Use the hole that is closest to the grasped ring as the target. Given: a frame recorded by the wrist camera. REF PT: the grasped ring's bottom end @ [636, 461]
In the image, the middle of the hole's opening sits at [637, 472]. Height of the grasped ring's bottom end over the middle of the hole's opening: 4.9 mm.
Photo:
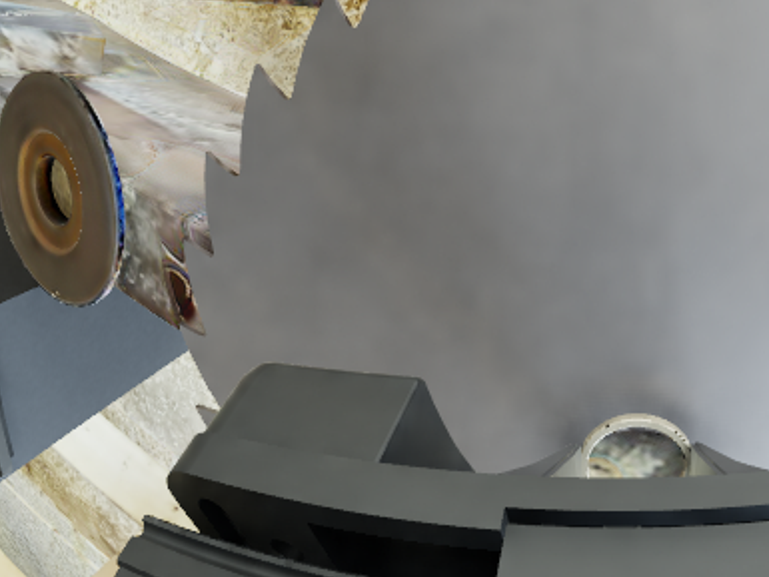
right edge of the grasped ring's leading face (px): [692, 462]
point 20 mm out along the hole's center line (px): [634, 519]
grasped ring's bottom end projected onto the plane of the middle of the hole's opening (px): [636, 450]
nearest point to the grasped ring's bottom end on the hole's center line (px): [636, 483]
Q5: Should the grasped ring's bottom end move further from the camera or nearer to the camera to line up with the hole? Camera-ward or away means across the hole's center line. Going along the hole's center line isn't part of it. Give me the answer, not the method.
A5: further
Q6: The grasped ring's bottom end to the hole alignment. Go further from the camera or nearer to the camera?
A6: further
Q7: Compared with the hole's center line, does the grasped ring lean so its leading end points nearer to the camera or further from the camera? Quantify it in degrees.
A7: further, 5°
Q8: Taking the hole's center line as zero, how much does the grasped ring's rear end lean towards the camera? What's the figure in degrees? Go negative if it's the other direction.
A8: 5
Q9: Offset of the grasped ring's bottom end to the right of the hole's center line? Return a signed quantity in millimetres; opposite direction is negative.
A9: 0
